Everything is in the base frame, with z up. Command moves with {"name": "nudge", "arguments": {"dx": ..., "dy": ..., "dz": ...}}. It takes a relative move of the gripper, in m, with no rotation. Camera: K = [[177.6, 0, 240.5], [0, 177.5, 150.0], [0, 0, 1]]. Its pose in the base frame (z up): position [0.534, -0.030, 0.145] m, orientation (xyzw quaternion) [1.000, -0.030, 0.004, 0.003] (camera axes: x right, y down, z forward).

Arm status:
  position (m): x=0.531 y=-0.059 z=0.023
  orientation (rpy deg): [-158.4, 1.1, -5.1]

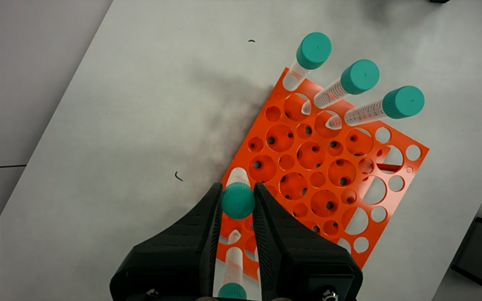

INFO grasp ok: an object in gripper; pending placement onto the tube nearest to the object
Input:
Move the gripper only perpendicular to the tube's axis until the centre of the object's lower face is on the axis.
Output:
{"name": "nudge", "arguments": {"dx": 0.000, "dy": 0.006, "dz": 0.000}}
